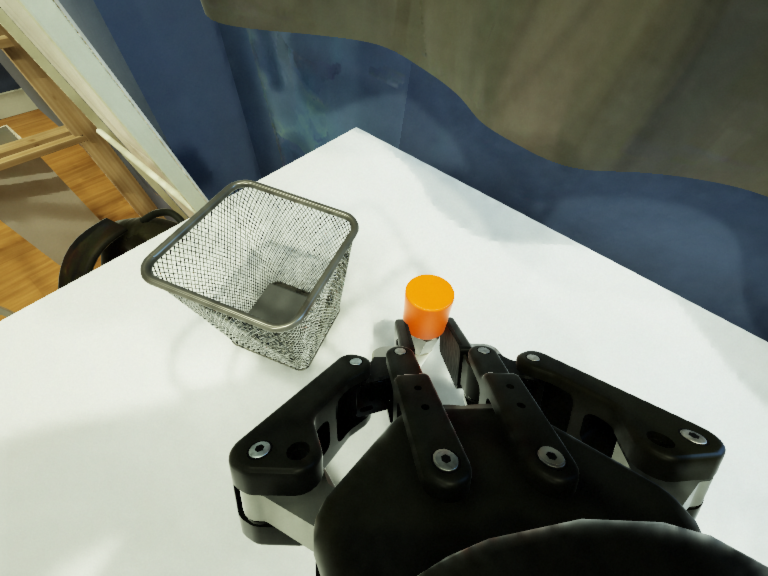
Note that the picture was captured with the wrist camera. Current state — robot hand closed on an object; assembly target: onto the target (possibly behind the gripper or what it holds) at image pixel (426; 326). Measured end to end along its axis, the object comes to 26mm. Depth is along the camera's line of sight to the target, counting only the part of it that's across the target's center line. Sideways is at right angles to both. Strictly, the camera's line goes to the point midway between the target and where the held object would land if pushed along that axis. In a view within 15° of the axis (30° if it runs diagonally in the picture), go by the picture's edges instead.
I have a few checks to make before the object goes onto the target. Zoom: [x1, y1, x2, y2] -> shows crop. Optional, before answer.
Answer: [380, 270, 480, 370]
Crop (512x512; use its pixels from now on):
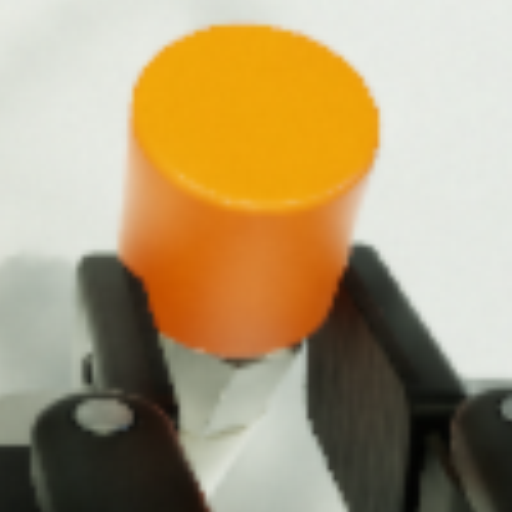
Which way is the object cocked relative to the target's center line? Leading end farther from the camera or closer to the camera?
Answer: closer
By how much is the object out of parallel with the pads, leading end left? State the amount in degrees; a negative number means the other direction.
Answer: -1.5
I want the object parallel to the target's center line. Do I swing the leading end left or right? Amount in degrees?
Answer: 8.4 degrees left
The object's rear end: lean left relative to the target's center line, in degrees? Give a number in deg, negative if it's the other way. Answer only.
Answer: 8.4
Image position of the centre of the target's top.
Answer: x=239, y=288
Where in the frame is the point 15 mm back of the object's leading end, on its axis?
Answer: x=242, y=181
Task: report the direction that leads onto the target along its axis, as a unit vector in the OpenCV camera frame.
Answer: [-0.10, 0.55, 0.83]
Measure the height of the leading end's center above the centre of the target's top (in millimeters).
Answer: 4.9
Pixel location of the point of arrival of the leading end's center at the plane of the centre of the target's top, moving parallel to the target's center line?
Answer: x=217, y=285
